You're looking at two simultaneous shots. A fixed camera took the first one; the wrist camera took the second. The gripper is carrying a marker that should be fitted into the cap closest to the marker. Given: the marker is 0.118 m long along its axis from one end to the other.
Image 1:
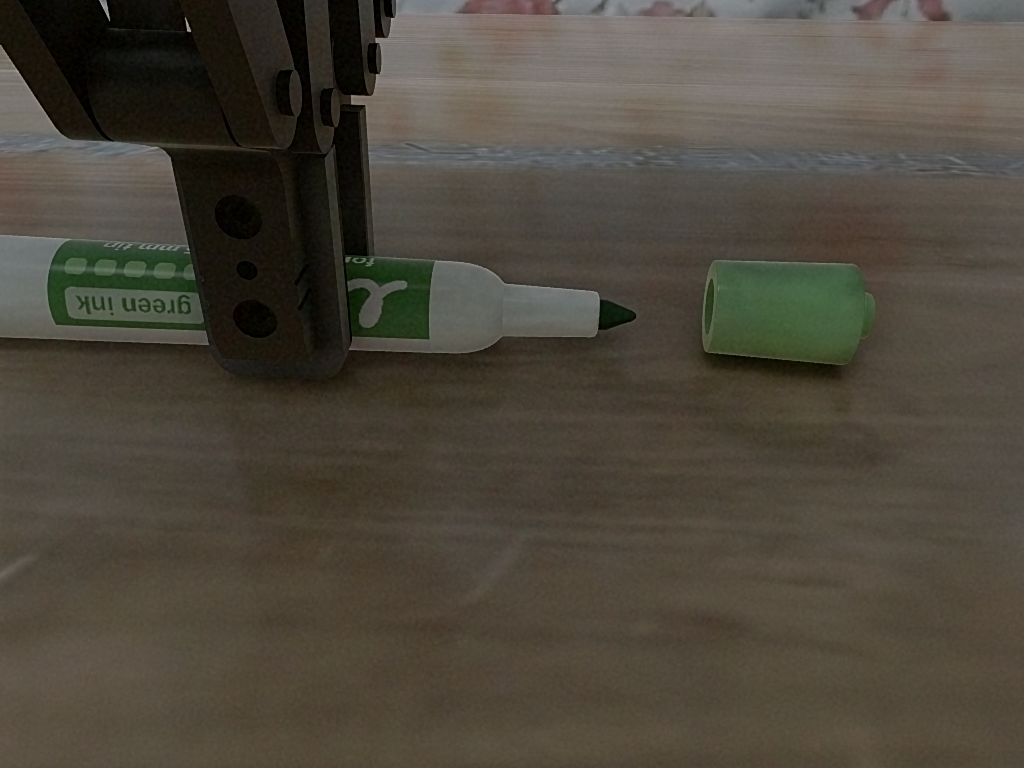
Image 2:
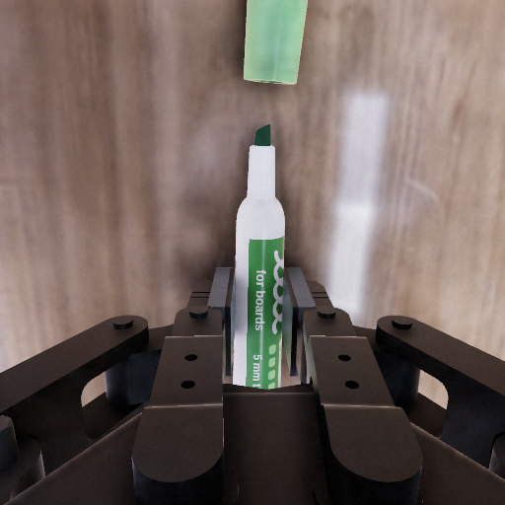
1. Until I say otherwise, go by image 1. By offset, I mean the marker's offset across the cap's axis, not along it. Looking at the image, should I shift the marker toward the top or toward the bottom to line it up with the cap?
Shift it toward the top of the image.
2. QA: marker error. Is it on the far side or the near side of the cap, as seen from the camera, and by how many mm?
Far side, 1 mm
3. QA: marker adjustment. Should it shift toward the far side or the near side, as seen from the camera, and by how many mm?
Near side, 1 mm
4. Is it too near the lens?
No
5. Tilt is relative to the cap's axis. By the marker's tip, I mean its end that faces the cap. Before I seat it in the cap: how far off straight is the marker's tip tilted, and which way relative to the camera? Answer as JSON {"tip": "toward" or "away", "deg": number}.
{"tip": "away", "deg": 4}
